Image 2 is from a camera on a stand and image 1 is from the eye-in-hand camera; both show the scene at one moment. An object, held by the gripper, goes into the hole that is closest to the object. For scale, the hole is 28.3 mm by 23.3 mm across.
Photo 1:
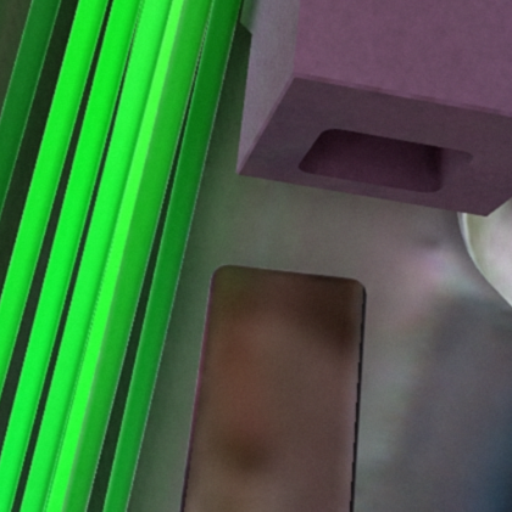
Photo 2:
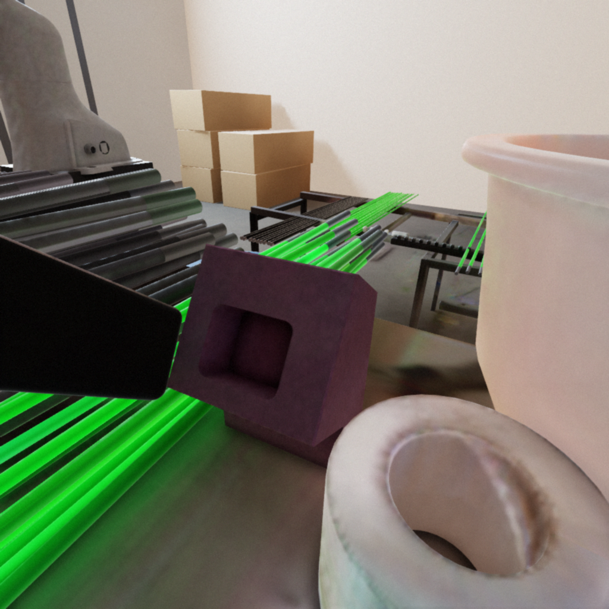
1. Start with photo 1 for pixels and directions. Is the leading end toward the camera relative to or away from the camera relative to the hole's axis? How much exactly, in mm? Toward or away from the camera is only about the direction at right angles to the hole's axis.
Away, 0.9 mm
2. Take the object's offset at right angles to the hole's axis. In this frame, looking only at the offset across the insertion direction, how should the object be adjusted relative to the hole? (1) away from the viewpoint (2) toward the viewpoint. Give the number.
2
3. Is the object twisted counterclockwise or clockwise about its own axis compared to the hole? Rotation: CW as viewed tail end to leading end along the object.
Counterclockwise
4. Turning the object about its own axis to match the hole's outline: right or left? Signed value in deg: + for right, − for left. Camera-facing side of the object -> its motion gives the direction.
10
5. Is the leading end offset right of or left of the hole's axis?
Left
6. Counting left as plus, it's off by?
15.4 mm
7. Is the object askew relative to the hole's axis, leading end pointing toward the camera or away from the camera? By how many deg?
Away, 9°
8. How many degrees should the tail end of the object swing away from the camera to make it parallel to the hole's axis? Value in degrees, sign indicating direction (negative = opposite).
9
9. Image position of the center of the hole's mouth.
[383, 162]
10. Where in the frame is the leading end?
[287, 291]
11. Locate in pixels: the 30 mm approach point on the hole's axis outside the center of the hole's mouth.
[372, 320]
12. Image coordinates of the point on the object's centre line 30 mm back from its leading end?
[271, 456]
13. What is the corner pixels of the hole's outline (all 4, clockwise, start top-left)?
[325, 126], [479, 153], [434, 194], [294, 170]
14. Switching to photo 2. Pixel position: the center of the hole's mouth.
[243, 349]
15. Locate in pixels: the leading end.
[136, 350]
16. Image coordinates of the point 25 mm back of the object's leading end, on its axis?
[36, 327]
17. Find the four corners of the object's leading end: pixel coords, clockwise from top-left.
[110, 307], [188, 312], [167, 400], [87, 386]
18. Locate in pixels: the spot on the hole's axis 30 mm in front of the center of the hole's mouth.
[175, 347]
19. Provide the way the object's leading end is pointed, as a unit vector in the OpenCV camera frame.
[0.34, 0.28, 0.90]
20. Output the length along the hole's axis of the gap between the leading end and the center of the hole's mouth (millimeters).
25.8 mm
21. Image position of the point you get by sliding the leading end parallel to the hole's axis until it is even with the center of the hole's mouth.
[200, 351]
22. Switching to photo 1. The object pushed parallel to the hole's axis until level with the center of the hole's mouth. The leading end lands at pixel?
[299, 157]
